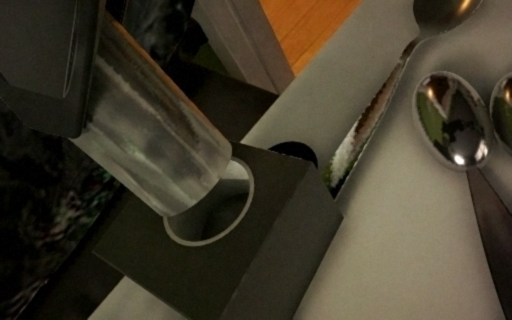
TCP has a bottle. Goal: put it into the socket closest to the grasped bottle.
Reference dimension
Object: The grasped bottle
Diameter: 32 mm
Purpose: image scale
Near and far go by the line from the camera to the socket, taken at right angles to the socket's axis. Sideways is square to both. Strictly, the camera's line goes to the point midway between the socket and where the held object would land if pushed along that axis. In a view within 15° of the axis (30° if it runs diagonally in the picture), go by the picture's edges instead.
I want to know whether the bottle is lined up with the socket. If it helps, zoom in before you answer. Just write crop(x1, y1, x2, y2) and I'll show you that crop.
crop(50, 30, 300, 280)
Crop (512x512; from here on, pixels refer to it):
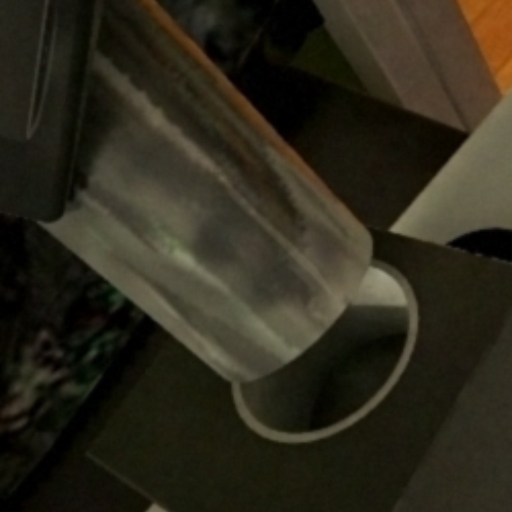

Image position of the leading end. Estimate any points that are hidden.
[292, 299]

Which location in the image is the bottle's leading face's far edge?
[266, 272]

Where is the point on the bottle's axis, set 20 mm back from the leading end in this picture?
[202, 212]

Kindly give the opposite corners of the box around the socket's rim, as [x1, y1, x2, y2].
[239, 264, 409, 433]

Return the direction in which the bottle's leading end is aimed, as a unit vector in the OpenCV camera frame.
[0.59, 0.65, 0.48]

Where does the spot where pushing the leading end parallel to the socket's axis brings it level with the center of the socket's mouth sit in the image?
[330, 338]

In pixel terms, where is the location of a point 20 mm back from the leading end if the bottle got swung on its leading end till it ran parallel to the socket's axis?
[218, 222]

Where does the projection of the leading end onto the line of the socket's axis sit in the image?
[283, 304]

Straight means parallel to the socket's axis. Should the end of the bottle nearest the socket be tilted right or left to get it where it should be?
left

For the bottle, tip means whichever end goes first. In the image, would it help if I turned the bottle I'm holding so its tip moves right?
No

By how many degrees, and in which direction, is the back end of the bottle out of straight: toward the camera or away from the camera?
17.2°, away from the camera
